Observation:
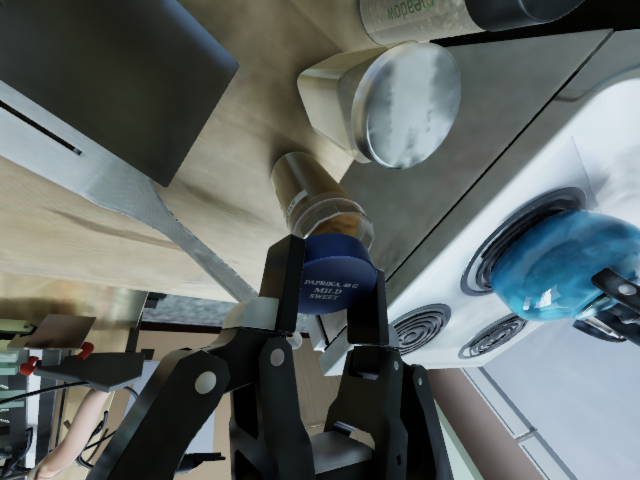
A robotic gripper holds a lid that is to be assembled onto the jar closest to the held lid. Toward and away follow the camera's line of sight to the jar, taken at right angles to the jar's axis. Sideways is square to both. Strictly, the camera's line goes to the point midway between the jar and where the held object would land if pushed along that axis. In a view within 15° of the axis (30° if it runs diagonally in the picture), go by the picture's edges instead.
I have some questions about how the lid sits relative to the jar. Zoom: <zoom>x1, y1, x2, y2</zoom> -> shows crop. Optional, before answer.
<zoom>190, 170, 390, 370</zoom>
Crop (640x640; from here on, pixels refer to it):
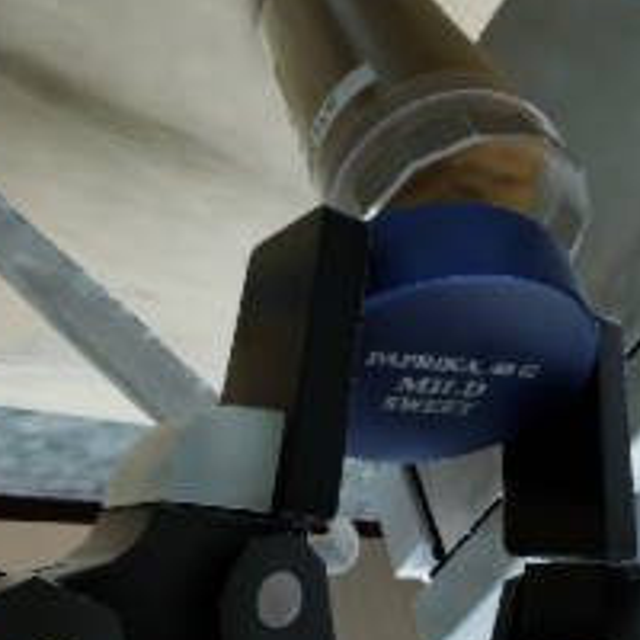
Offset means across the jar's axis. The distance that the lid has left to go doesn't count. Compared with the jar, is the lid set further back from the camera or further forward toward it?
Further back
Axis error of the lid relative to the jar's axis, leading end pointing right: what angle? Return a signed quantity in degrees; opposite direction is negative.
9
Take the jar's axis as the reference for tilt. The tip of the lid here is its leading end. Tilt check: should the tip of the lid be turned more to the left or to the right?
left
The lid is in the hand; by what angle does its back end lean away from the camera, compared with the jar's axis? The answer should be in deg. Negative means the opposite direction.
3
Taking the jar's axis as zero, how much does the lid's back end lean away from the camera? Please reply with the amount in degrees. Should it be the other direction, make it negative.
3
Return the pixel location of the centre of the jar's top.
(476, 243)
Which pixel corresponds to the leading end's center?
(427, 313)
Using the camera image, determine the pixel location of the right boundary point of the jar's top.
(588, 184)
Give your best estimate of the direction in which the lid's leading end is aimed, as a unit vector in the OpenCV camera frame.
[-0.17, -0.68, 0.72]
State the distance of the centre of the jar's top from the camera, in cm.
11.9 cm
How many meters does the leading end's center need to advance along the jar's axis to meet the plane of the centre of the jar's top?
0.0069 m
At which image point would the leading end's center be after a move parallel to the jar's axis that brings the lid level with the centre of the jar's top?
(414, 286)
